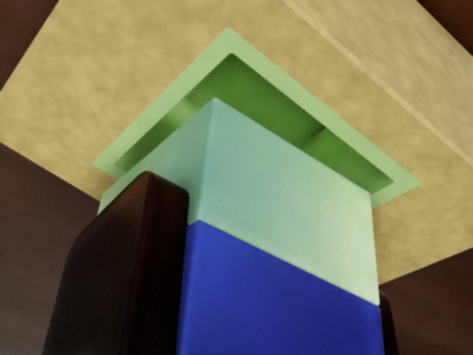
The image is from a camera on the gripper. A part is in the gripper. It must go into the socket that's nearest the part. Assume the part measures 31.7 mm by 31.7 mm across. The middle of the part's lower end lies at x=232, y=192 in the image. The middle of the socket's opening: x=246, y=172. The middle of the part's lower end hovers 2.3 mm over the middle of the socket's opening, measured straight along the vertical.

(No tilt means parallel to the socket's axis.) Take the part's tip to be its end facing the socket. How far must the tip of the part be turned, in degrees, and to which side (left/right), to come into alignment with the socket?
7 degrees, right
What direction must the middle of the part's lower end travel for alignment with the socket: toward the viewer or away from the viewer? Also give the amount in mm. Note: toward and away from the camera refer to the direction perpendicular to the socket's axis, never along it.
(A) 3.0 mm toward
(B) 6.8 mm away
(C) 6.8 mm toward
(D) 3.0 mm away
A
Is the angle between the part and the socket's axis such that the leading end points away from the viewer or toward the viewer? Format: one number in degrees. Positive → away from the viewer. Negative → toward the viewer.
-4
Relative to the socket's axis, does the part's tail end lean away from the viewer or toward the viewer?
away
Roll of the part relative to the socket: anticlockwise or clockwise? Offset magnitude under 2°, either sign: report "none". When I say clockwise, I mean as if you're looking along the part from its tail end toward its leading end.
none
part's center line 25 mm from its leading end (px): x=219, y=339
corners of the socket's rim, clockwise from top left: x=112, y=164, x=231, y=51, x=395, y=181, x=257, y=256
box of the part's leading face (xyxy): [102, 94, 371, 259]
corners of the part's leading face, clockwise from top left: x=102, y=192, x=214, y=94, x=371, y=192, x=244, y=259
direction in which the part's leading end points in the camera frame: [0.07, -0.80, 0.60]
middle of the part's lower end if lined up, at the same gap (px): x=244, y=183
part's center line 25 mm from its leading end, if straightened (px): x=199, y=329
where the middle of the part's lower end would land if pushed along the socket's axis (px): x=235, y=182
